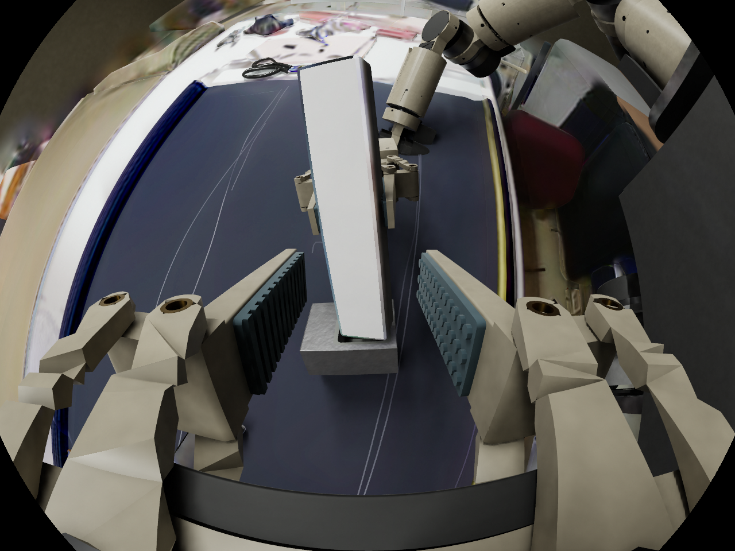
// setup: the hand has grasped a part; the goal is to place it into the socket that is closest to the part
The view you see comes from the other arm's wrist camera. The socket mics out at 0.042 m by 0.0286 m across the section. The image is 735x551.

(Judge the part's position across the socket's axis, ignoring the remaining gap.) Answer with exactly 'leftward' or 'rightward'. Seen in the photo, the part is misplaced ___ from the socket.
rightward

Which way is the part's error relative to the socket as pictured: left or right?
Right

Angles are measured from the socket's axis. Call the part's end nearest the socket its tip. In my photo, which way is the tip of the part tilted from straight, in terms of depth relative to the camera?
Toward the camera

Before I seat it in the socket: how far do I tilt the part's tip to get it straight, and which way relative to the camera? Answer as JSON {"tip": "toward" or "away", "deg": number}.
{"tip": "away", "deg": 5.0}

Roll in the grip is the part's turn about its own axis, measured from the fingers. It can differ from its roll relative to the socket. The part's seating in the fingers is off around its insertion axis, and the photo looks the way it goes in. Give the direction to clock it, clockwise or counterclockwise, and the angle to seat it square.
counterclockwise, 12.4°

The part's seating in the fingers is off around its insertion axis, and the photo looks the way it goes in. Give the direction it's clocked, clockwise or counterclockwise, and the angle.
clockwise, 12.4°

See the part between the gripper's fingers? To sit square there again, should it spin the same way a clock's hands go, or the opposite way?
It should spin the opposite way to a clock's hands, by 12.4°.

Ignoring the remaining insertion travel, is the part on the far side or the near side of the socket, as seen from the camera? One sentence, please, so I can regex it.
It is on the near side.

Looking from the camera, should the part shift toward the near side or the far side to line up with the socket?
Far side

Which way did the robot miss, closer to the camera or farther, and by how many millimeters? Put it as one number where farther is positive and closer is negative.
-4.0 mm

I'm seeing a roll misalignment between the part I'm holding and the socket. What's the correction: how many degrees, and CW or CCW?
13.0° CCW

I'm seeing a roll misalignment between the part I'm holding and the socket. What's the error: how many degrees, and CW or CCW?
13.0° CW
